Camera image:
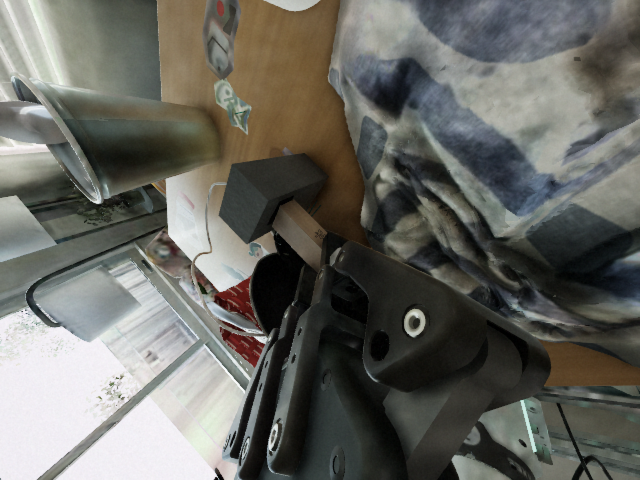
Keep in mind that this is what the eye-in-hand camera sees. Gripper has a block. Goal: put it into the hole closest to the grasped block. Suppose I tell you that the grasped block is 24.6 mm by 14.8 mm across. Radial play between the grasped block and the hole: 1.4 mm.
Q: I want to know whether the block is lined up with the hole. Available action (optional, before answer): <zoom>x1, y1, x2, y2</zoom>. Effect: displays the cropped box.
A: <zoom>230, 180, 330, 280</zoom>
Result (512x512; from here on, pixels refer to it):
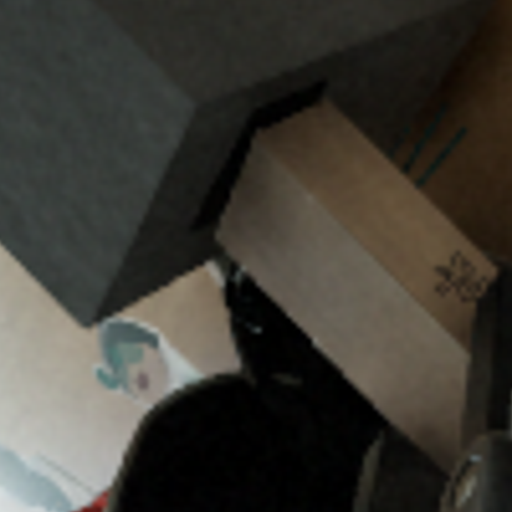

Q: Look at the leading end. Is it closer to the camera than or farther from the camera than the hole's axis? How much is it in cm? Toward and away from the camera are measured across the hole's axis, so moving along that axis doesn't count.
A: Can't tell exactly from this view: probably between 0.40 cm closer and 0.70 cm farther. I'd look again from closer, or from another side.

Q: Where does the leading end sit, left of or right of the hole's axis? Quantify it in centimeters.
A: 0.01 cm left

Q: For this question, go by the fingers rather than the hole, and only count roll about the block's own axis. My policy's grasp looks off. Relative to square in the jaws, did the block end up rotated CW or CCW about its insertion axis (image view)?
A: CCW

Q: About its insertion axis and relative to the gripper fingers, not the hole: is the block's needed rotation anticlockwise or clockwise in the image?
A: clockwise

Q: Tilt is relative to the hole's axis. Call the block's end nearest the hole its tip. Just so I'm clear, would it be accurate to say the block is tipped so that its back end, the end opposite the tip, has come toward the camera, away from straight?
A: Yes

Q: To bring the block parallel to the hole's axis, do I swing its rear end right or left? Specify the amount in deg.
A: 0°
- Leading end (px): (268, 169)
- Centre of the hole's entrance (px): (257, 157)
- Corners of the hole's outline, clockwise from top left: (253, 109), (331, 77), (260, 196), (185, 235)
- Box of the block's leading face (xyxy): [211, 96, 327, 238]
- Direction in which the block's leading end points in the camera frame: [-0.70, -0.71, 0.11]
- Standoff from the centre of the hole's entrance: 0.25 cm
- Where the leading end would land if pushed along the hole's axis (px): (256, 157)
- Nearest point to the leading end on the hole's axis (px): (268, 169)
